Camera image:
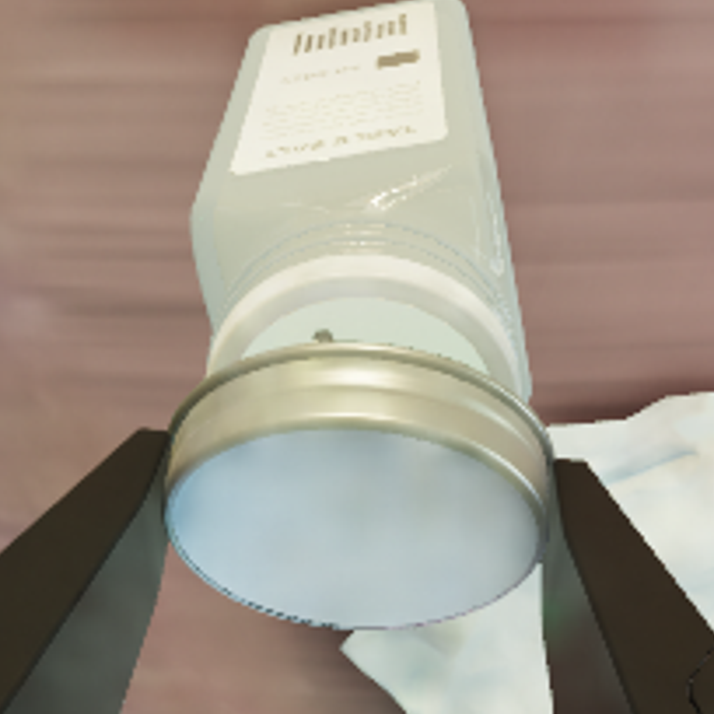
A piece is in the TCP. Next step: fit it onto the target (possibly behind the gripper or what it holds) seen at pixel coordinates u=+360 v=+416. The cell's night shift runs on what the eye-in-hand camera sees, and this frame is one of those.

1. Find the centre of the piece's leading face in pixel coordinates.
(360, 464)
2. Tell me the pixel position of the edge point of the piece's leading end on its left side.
(167, 450)
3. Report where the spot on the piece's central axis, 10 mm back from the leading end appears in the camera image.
(354, 535)
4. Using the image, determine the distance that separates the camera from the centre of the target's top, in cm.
16.1 cm
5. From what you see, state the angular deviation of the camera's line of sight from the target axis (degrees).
34 degrees
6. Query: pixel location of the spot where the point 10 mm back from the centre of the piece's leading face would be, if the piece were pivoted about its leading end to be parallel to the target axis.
(358, 518)
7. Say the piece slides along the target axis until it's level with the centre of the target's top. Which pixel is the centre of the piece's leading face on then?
(361, 416)
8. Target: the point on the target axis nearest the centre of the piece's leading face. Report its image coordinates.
(358, 464)
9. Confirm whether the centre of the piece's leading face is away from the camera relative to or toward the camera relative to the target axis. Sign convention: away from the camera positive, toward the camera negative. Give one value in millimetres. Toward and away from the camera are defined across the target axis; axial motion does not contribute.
0.0
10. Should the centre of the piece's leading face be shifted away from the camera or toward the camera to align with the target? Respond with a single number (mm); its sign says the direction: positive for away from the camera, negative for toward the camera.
0.0
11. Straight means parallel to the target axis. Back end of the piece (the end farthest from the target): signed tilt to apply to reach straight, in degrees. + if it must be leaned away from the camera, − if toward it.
-17°
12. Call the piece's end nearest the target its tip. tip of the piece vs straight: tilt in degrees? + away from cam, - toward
-17°
